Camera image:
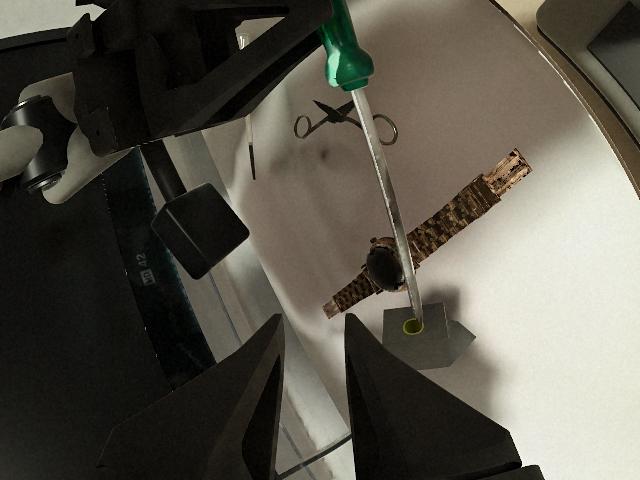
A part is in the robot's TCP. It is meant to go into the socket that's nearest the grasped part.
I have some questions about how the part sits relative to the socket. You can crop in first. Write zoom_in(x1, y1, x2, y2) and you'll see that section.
zoom_in(370, 250, 470, 350)
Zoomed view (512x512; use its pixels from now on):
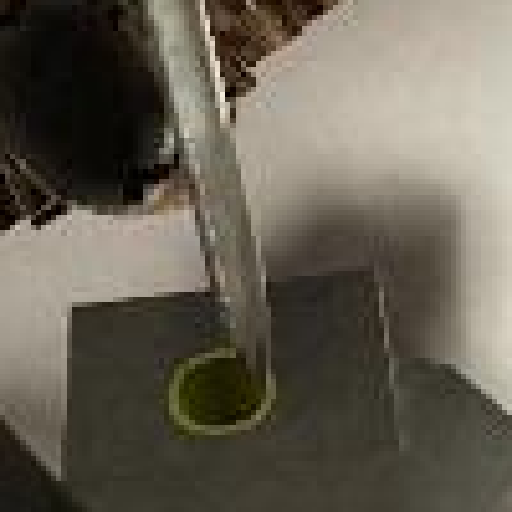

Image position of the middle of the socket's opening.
(222, 391)

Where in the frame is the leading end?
(260, 389)

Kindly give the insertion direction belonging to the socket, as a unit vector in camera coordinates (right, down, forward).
[0.29, 0.81, 0.51]

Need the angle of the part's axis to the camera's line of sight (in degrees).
49.9

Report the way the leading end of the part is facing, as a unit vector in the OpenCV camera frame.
[0.32, 0.88, 0.35]

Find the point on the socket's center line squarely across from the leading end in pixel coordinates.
(221, 387)

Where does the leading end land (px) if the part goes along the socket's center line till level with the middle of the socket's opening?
(261, 393)

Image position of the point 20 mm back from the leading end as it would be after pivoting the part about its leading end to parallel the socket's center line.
(242, 255)

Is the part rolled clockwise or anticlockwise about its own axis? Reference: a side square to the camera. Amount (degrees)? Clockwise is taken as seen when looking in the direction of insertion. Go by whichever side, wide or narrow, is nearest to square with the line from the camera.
Hard to tell from this view: probably between 1.0° anticlockwise and 32.0° anticlockwise. I'd look again from closer, or from another side.

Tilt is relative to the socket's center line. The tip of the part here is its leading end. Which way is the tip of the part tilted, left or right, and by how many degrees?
Right, 3.1 degrees

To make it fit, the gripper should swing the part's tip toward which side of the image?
Left

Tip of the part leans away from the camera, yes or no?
No

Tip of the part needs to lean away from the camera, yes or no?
Yes

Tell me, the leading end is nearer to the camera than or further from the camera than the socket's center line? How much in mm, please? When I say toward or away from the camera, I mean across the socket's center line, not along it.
1 mm nearer

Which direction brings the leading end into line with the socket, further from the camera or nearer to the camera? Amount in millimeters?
1 mm further
